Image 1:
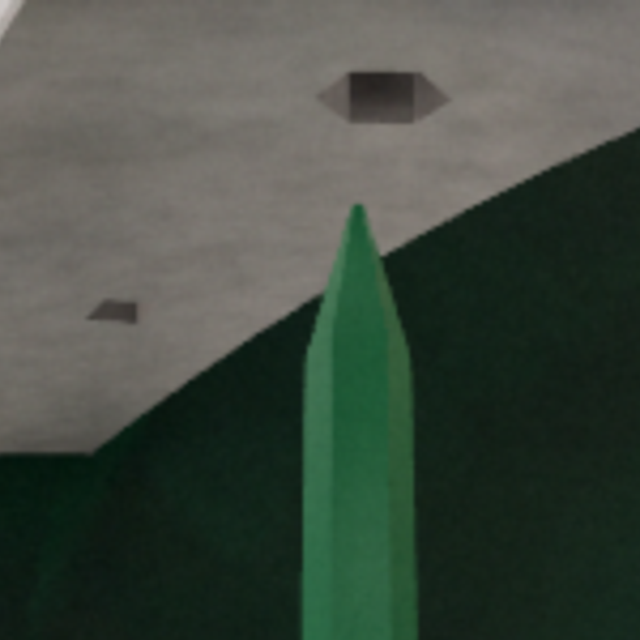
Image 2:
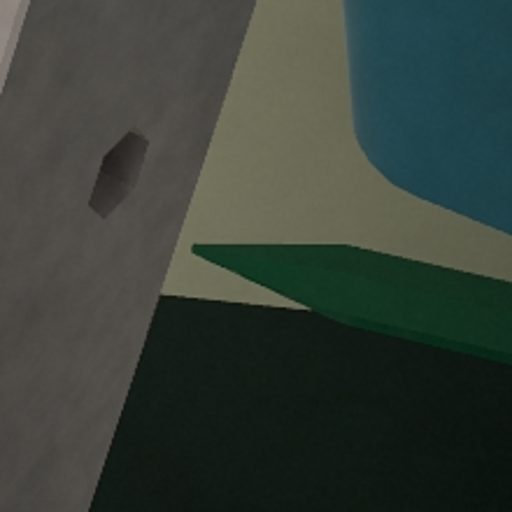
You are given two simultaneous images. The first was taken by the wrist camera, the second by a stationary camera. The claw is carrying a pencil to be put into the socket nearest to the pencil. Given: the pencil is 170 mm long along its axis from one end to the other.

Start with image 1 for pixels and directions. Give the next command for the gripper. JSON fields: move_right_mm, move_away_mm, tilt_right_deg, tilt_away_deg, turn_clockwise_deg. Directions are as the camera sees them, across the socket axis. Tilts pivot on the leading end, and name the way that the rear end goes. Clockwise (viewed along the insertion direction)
{"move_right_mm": 2.0, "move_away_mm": -2.6, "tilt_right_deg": 0, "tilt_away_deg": 19, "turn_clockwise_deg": 0}
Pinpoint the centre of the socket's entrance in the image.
(383, 98)
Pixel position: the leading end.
(357, 207)
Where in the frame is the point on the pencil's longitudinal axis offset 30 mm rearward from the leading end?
(358, 500)
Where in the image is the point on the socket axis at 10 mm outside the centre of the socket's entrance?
(385, 197)
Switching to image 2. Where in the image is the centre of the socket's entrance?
(119, 172)
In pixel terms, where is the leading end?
(194, 248)
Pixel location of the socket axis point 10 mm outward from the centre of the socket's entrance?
(209, 218)
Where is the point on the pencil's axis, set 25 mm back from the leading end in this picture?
(417, 301)
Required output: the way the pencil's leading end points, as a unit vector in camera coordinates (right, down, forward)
[-0.72, -0.17, 0.67]
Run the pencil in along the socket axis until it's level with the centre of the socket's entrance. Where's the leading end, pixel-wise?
(107, 205)
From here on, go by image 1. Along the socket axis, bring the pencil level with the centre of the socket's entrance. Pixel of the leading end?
(356, 114)
